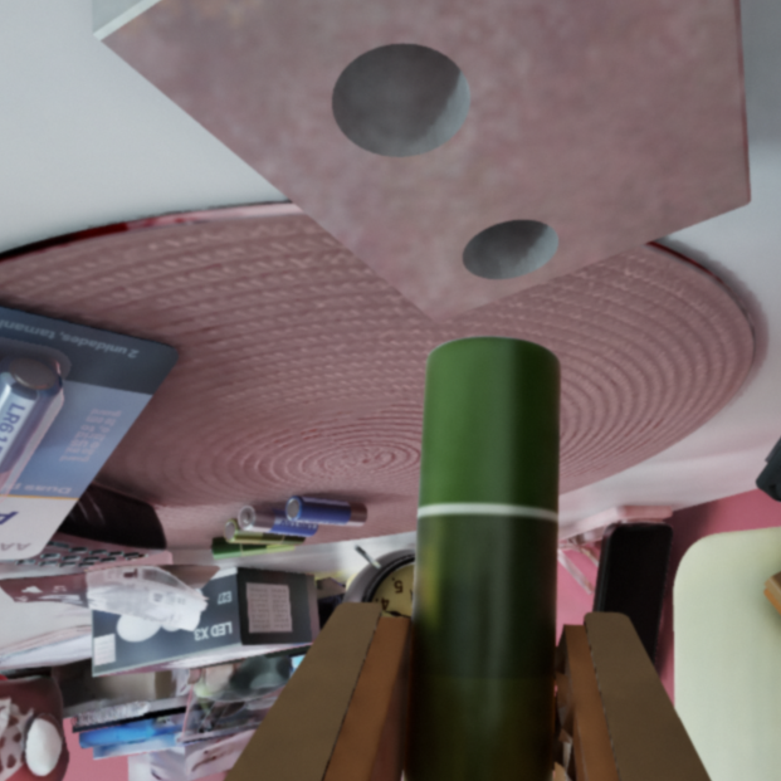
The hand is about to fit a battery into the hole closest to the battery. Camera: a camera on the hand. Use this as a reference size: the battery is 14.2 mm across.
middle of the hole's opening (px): (402, 105)
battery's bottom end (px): (494, 346)
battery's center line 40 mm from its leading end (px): (479, 745)
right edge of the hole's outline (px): (470, 93)
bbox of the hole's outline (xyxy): [331, 43, 470, 156]
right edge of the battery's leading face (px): (556, 348)
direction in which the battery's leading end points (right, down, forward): [0.03, -0.98, 0.18]
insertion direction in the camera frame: [-0.17, -0.95, 0.26]
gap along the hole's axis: 32.6 mm
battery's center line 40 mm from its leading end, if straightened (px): (570, 745)
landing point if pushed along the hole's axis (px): (446, 99)

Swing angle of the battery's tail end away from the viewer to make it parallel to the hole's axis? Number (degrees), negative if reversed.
-4.8

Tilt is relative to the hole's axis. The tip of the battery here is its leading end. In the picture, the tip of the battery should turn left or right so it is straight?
left

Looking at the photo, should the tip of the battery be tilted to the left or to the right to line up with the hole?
To the left.
